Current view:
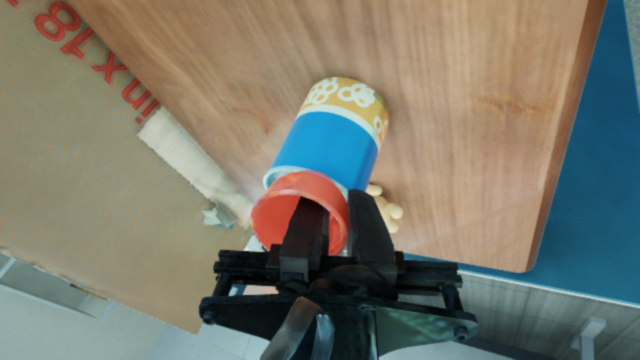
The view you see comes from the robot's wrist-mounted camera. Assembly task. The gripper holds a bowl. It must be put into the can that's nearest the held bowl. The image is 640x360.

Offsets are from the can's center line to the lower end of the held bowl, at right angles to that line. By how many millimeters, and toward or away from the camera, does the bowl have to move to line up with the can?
29 mm away from the camera.
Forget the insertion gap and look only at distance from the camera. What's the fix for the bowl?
Move it away from the camera.
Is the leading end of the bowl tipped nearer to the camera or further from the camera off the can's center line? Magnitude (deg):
23 degrees further
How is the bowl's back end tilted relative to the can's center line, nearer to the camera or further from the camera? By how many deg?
23 degrees nearer
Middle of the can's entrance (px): x=310, y=200
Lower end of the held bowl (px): x=313, y=190
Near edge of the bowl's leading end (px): x=321, y=171
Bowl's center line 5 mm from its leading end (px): x=311, y=196
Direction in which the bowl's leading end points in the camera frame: [0.22, -0.57, 0.79]
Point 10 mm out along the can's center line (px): x=304, y=213
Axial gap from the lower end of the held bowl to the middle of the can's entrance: 8 mm
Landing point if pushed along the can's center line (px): x=318, y=179
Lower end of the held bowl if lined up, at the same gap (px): x=305, y=210
